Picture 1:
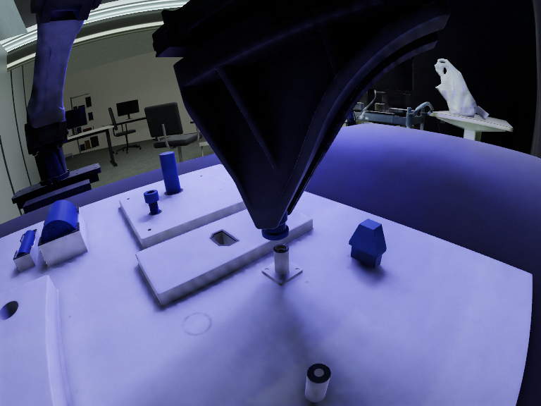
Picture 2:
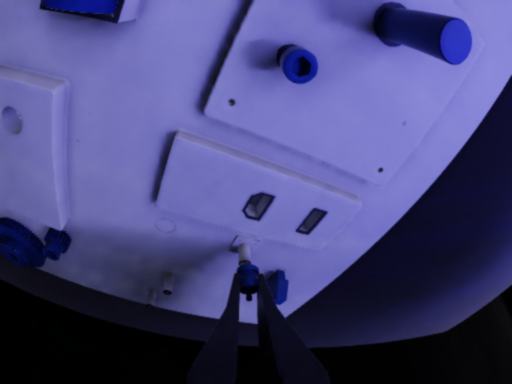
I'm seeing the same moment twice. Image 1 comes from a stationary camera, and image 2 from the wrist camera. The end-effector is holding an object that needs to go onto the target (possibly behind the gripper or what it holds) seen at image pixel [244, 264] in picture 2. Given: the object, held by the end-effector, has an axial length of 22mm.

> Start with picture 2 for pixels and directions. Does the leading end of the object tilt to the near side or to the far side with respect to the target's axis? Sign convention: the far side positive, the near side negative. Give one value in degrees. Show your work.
Leading end at (247, 269)
20 mm back along its center line: (248, 297)
If it were straight, that would be at (249, 297)
The difference has a component of 0.1 px to the near side
At about 0.73 px/mm, that's 0.1 / 0.73 = 0.1 mm
Its rear end leans asin(0.1 / 20) = 0° that way
Answer: 0
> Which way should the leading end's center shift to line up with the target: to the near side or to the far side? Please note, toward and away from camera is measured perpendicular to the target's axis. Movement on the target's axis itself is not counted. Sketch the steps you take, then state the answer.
Picture 2: leading end at (247, 269), target at (244, 264)
Picture 1: leading end at (275, 233), target at (281, 247)
Let g be the gap along the axis, d the offset away from picture 2's camera, and s the offset to the right in picture 2
s ≈ 1.8 mm
In picture 2 it looks 3.9 mm out along the axis: 0.83 g + 0.56 d = 3.9
In picture 1 it looks -2.7 mm across the axis (right is positive): 0.91 d + 0.4 s = -2.7
Solving: g = 7.2 mm, d = -3.8 mm
Answer: Far side
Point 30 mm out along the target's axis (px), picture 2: (246, 304)
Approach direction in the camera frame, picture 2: [-0.06, -0.64, 0.76]
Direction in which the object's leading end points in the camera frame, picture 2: [-0.05, -0.64, 0.77]
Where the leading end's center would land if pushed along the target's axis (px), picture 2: (247, 260)
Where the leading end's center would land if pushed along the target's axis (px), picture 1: (276, 244)
